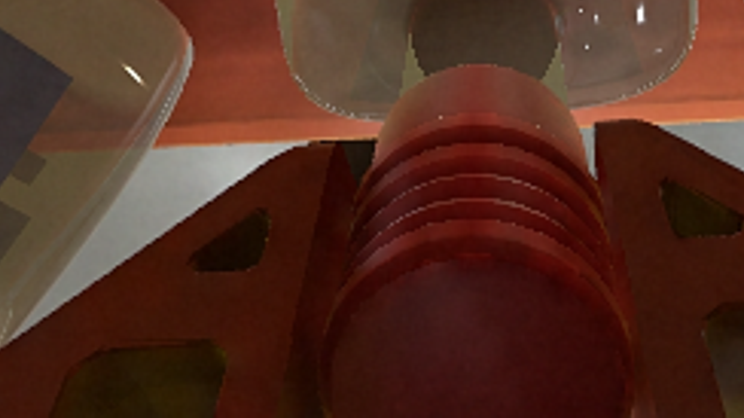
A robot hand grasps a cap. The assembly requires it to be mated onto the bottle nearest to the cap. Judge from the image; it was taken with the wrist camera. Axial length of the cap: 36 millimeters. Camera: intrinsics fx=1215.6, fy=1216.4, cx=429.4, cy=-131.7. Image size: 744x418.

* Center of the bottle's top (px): (482, 145)
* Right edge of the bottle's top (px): (574, 148)
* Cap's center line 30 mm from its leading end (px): (476, 337)
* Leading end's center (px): (480, 161)
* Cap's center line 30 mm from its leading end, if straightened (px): (476, 350)
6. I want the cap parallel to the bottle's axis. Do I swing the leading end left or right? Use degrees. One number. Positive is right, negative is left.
0
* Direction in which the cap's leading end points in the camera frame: [0.05, -0.20, 0.98]
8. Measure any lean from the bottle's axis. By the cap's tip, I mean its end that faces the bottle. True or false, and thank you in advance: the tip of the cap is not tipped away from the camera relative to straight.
False
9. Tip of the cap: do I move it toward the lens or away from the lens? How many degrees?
Toward the lens, 2°
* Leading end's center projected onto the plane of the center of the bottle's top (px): (480, 144)
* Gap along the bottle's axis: 3.6 mm
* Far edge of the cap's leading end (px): (478, 257)
